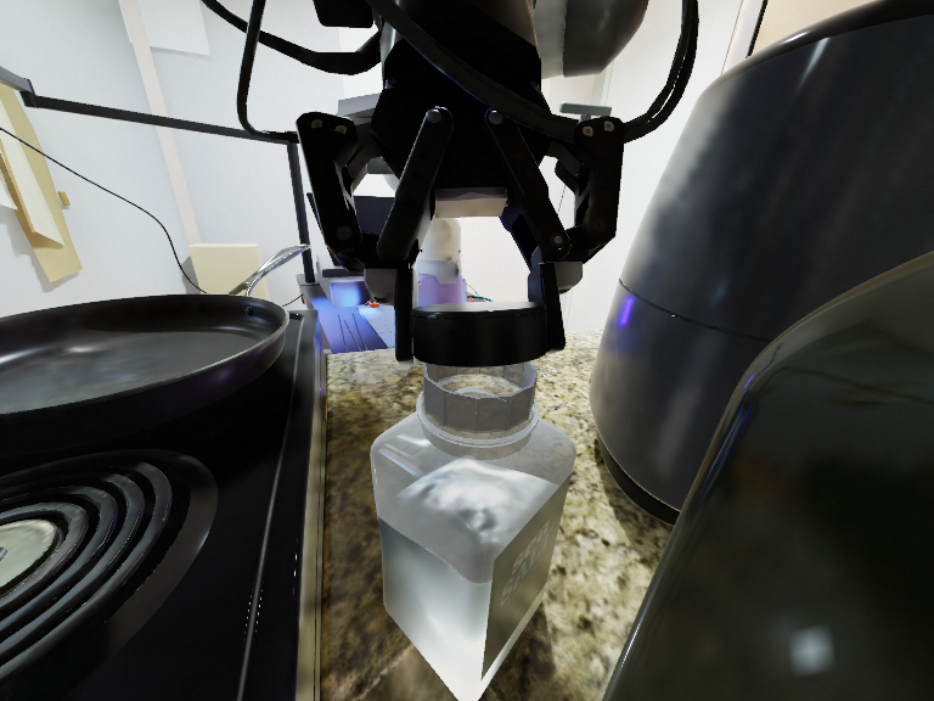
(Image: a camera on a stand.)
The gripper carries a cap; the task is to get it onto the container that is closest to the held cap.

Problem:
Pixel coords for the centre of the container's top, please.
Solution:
[479, 367]

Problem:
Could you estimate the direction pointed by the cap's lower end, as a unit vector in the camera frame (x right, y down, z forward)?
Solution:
[0.04, 0.98, 0.20]

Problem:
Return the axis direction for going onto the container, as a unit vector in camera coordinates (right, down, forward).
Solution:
[-0.05, 0.91, 0.41]

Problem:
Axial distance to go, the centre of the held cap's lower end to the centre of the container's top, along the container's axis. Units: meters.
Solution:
0.0077 m

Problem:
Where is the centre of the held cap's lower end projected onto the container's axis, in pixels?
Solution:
[480, 351]

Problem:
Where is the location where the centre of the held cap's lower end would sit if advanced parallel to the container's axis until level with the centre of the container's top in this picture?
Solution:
[478, 367]

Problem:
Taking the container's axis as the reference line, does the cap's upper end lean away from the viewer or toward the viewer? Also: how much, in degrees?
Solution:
13 deg away

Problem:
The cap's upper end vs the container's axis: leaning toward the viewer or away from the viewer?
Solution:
away
